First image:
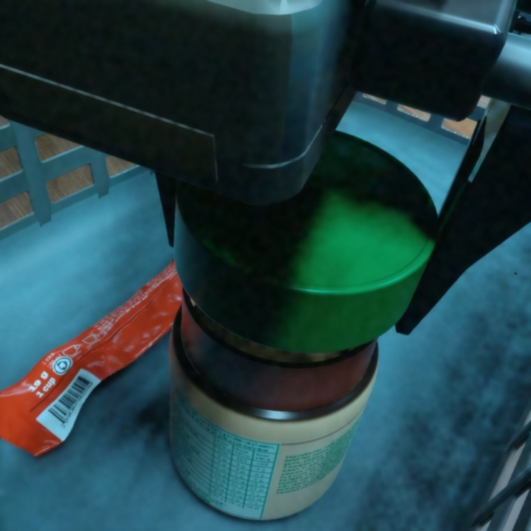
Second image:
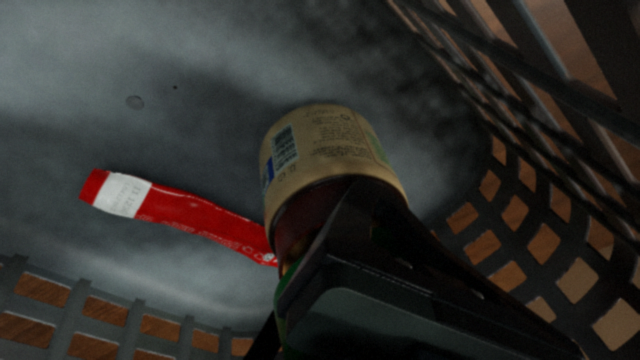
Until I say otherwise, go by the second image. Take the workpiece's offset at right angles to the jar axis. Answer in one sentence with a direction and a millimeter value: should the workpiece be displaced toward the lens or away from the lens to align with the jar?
It should be displaced 1 mm away from the lens.
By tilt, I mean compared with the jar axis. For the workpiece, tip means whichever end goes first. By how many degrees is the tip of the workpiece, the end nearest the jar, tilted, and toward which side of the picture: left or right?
4° to the left
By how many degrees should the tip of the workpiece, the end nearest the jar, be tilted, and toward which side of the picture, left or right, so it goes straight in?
4° to the right
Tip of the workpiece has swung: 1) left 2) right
1
